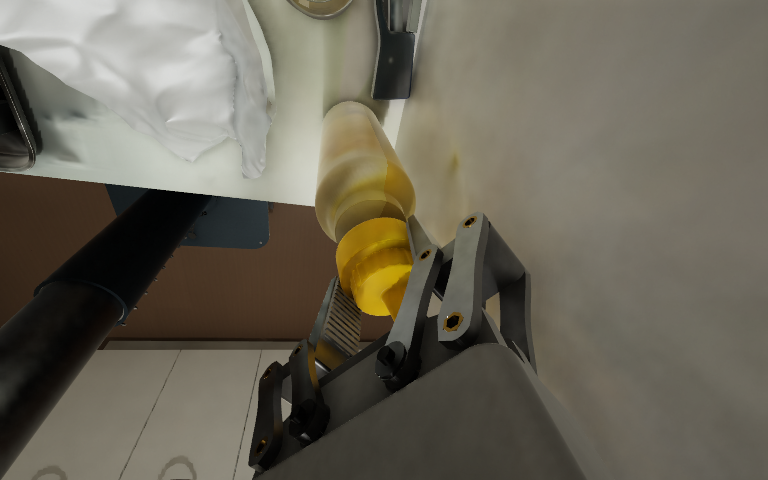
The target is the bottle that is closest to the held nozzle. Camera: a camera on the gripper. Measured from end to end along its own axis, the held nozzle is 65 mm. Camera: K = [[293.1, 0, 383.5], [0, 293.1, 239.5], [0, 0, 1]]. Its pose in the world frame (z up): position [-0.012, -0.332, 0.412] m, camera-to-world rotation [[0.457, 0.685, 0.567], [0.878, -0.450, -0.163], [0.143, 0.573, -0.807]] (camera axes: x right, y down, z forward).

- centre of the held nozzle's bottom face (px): [377, 252]
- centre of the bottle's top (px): [371, 232]
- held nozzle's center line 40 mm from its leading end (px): [395, 300]
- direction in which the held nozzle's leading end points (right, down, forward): [-0.25, -0.62, 0.74]
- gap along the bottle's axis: 18 mm
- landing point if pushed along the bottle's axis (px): [374, 236]
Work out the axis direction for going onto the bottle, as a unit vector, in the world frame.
[0.00, 0.00, -1.00]
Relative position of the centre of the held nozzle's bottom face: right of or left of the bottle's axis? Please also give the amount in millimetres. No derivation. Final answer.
right, 1 mm
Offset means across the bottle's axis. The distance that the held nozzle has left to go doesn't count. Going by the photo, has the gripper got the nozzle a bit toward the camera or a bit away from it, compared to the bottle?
A bit away from the camera, 4 mm.
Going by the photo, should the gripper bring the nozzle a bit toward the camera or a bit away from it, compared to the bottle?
A bit toward the camera, 4 mm.
